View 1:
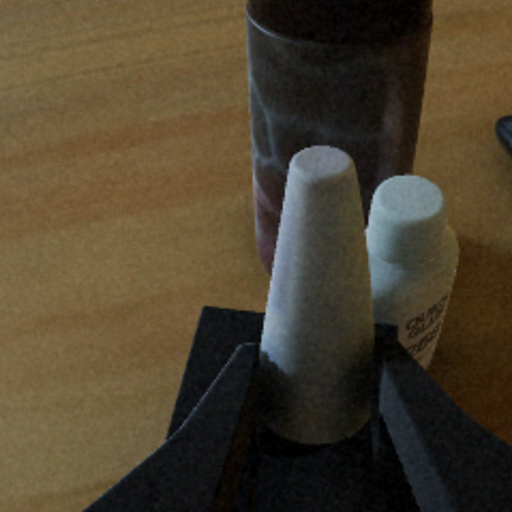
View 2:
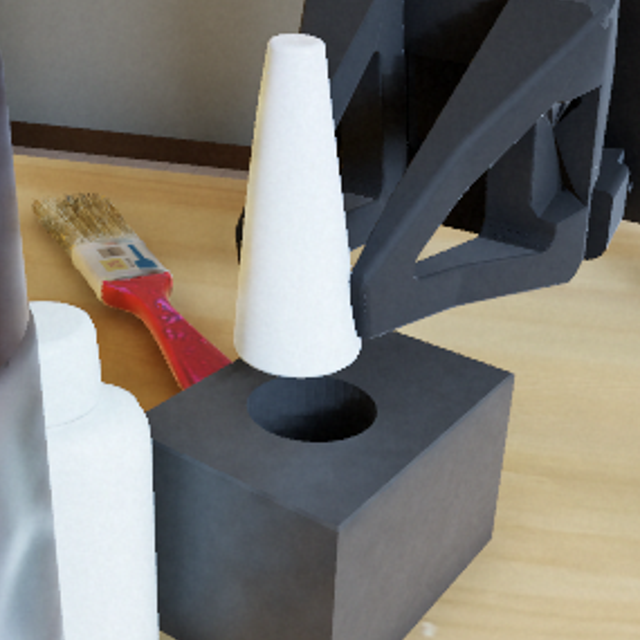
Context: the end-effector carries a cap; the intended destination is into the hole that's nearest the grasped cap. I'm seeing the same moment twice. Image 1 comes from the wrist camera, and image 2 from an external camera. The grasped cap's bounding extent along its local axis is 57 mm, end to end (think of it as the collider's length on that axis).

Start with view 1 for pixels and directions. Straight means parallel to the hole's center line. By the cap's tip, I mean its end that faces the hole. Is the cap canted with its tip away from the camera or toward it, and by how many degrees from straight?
Tip toward the camera, 4°
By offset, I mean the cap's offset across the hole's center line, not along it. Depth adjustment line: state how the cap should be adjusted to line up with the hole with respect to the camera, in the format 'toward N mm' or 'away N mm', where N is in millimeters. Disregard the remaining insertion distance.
away 3 mm
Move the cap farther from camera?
Yes
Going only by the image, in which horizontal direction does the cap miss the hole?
Rightward
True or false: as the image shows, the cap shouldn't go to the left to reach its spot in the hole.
False
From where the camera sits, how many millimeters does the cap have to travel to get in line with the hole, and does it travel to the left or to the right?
5 mm, to the left
